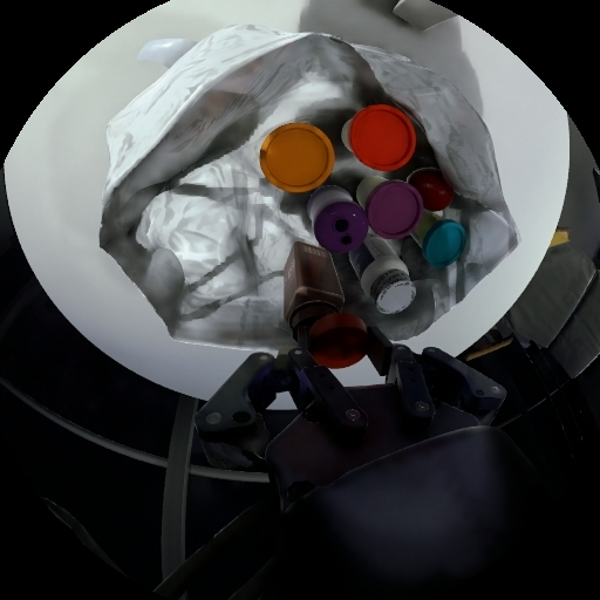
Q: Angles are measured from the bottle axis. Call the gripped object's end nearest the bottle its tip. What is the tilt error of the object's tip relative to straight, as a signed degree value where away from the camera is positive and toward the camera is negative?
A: +9°

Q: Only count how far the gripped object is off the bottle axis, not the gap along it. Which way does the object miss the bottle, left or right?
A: right

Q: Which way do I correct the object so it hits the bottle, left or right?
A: left
